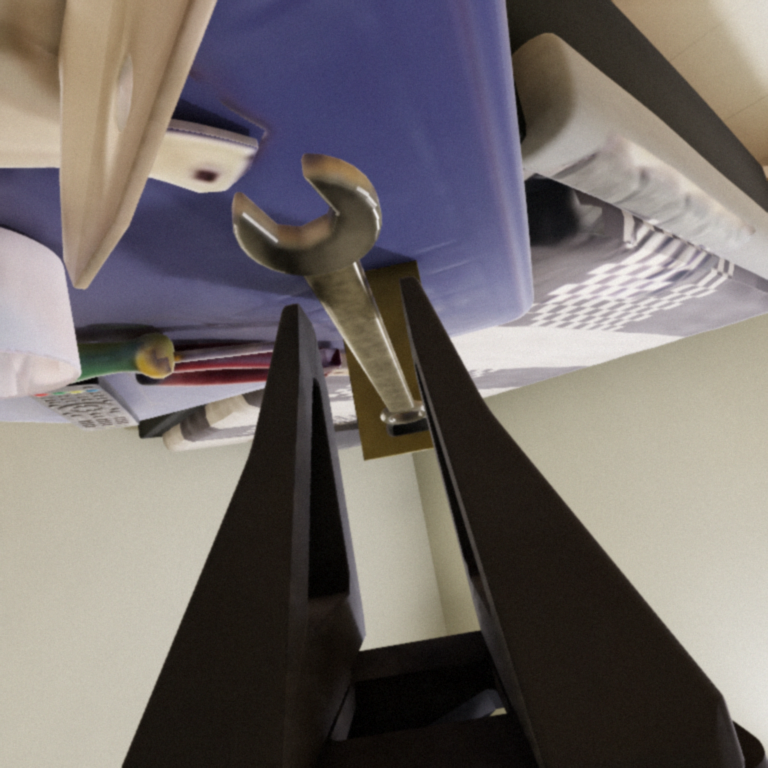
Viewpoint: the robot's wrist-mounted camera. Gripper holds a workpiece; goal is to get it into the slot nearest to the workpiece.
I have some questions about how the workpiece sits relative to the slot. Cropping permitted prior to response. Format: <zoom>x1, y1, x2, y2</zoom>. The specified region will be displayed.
<zoom>350, 350, 470, 470</zoom>
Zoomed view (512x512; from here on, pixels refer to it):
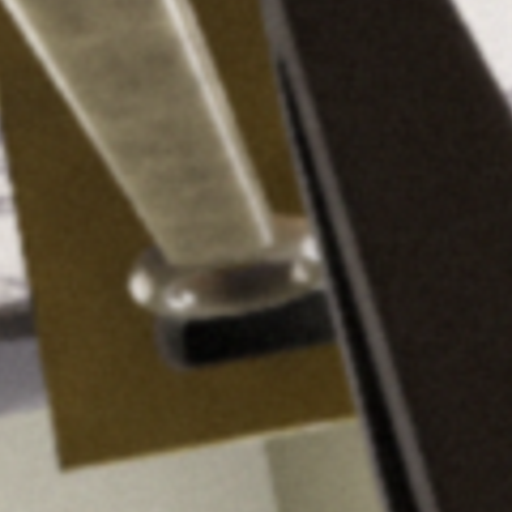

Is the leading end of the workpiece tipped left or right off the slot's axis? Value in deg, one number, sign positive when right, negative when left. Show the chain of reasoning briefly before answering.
Leading end at (248, 296)
50 mm back along its center line: (146, 96)
If it were straight, that would be at (204, 240)
The difference has a component of 59.5 px left
At about 15.23 px/mm, that's 59.5 / 15.23 = 3.9 mm
Its back end leans asin(3.9 / 50) = 4° that way, so its leading end points right
So: 4

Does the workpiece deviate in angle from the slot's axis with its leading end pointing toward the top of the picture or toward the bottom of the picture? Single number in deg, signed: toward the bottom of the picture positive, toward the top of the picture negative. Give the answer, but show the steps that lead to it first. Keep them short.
Leading end at (248, 296)
50 mm back along its center line: (146, 96)
If it were straight, that would be at (204, 240)
The difference has a component of 147.0 px toward the top of the picture
At about 15.15 px/mm, that's 147.0 / 15.15 = 9.7 mm
Its back end leans asin(9.7 / 50) = 11° that way, so its leading end points toward the bottom of the picture
So: 11

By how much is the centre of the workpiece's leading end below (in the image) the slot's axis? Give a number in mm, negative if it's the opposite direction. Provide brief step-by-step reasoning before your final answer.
Leading end at (248, 296), slot at (264, 316)
Gap along the axis ≈ 32.3 mm
Pushed straight in, it lands at (265, 318)
Its miss has a component of 1.5 px toward the bottom of the picture
Scale that way ≈ 9.4 px/mm
Offset = 1.5 / 9.4 = 0.2 mm
So: 0.2
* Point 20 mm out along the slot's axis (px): (254, 303)
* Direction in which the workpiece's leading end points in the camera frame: [0.18, 0.34, 0.92]
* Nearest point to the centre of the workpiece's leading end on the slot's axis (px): (247, 294)
